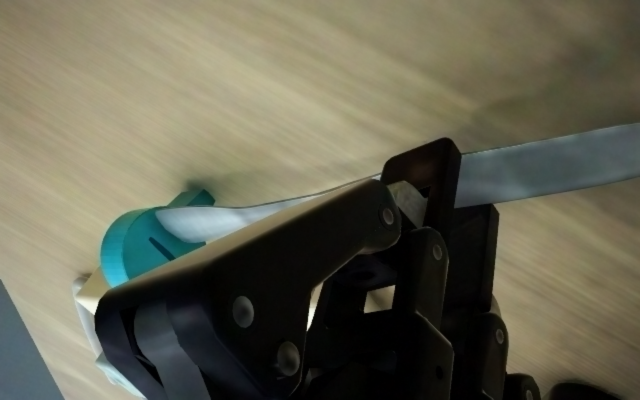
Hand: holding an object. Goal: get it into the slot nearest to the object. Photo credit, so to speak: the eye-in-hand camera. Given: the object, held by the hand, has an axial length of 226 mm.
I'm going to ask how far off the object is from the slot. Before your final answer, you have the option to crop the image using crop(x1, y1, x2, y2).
crop(130, 140, 290, 300)
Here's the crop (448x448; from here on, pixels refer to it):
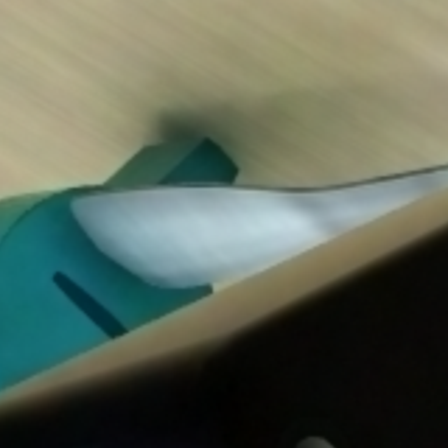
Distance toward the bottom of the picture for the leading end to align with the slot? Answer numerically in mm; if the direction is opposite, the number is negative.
12
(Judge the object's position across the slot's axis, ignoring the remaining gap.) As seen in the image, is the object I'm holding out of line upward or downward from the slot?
upward
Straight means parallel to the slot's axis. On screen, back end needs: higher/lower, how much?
Lower, 3°
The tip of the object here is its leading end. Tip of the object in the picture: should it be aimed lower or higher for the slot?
higher
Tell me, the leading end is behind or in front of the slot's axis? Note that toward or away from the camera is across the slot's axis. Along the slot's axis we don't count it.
in front
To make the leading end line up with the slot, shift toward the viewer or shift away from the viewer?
away
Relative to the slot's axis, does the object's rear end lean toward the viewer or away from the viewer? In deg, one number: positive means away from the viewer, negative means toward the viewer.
1
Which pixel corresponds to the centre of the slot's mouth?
(103, 319)
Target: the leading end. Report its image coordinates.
(101, 245)
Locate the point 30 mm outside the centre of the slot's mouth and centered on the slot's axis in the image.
(206, 316)
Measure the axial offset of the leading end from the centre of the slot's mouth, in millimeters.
2 mm
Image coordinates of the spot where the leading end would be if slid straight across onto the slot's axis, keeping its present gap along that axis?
(110, 319)
